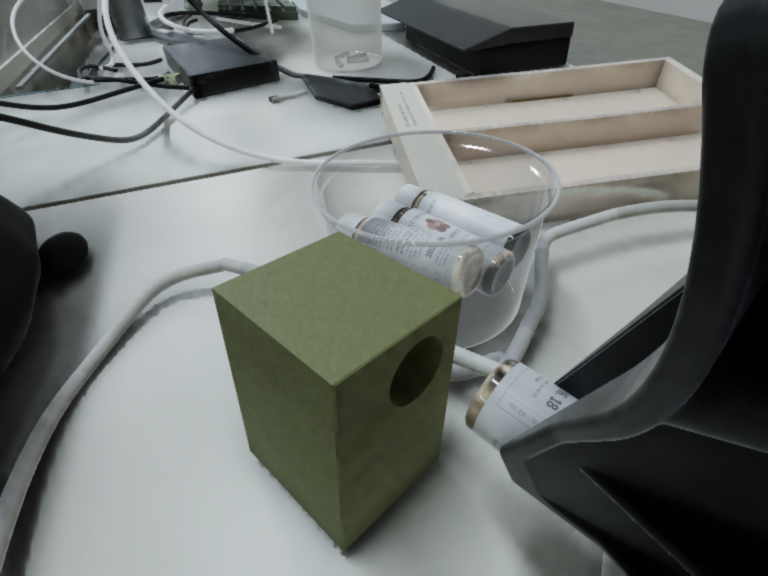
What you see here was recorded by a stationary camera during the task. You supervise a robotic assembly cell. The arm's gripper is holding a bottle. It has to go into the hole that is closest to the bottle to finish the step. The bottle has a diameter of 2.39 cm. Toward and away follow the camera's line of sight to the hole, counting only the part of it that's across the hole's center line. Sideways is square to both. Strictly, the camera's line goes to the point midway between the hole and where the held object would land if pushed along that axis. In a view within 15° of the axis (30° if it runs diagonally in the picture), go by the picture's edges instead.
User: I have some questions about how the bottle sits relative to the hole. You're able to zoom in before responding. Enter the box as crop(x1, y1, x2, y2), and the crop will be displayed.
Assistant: crop(320, 210, 560, 450)
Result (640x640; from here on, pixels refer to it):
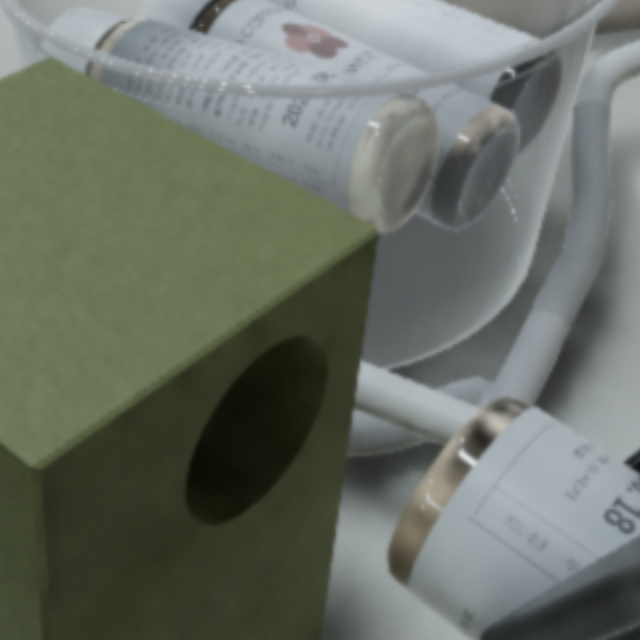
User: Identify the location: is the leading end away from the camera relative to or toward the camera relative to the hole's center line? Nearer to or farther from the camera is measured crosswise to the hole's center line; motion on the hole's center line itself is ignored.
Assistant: away
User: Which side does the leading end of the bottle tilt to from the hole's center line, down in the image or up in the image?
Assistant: up
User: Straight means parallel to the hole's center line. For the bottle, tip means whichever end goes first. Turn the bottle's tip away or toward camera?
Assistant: away
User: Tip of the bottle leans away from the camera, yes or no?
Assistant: No
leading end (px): (445, 479)
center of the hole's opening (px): (259, 431)
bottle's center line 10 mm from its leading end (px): (525, 536)
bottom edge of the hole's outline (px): (200, 523)
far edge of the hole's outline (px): (297, 453)
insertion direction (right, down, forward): [-0.72, -0.42, 0.56]
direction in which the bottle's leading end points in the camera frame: [-0.73, -0.49, 0.47]
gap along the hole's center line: 19.9 mm
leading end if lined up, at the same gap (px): (403, 528)
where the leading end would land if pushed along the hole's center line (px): (302, 388)
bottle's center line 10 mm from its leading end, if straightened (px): (526, 531)
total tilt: 7°
